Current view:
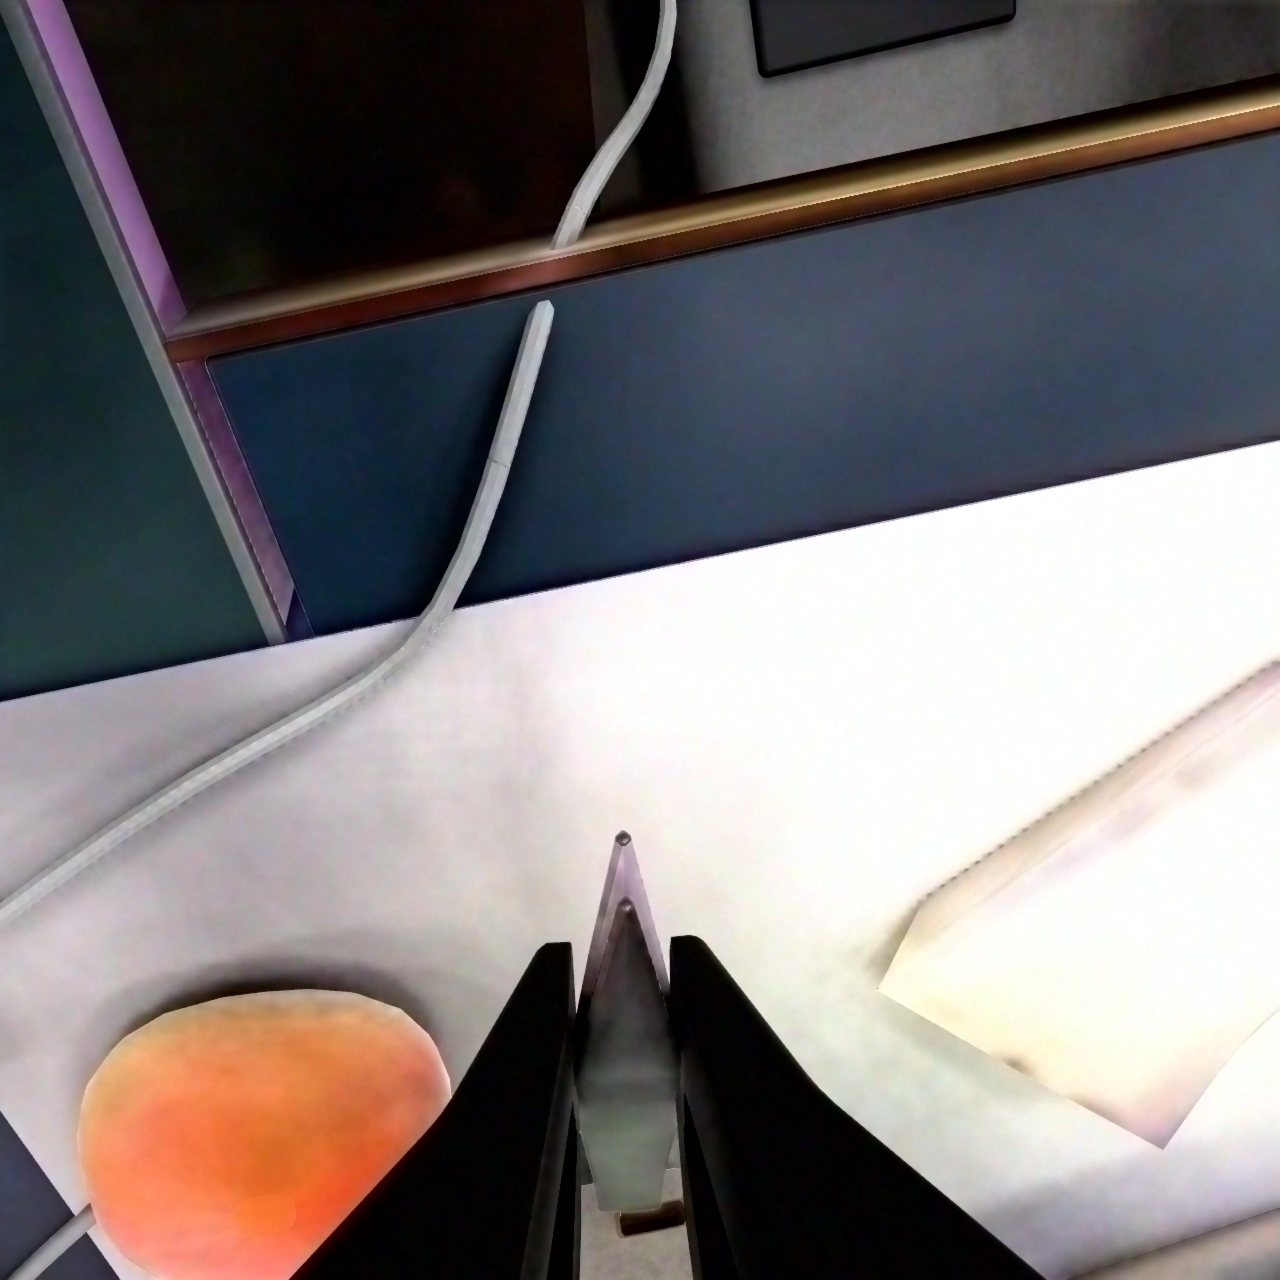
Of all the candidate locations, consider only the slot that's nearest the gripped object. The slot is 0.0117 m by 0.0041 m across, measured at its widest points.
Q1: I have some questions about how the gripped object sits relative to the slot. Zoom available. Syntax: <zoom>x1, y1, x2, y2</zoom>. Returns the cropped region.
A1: <zoom>530, 1090, 720, 1280</zoom>
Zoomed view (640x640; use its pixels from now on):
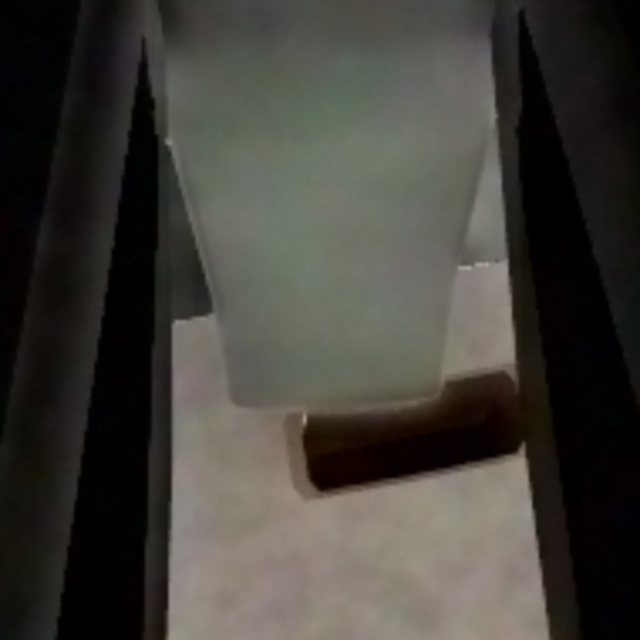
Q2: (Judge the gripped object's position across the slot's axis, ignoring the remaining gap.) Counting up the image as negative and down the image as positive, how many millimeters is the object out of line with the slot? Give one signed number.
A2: +2 mm
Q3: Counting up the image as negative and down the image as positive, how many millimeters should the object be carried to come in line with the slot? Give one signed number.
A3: -2 mm
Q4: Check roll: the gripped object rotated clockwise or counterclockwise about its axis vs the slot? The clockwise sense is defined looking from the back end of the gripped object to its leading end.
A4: clockwise
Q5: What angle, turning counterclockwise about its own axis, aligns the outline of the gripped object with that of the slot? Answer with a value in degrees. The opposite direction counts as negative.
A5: 7
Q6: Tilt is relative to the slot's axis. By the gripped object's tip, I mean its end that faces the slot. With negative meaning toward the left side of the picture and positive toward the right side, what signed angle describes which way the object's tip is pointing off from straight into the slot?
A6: +2°
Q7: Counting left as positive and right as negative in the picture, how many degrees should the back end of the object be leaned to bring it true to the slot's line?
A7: -2°
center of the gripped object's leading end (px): [334, 385]
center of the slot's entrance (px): [412, 431]
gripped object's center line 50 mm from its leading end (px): [331, 159]
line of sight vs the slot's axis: 8 degrees
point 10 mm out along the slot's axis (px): [421, 401]
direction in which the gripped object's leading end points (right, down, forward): [-0.01, 0.58, 0.81]
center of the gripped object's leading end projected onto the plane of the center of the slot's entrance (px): [320, 470]
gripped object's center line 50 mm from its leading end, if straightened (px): [372, 156]
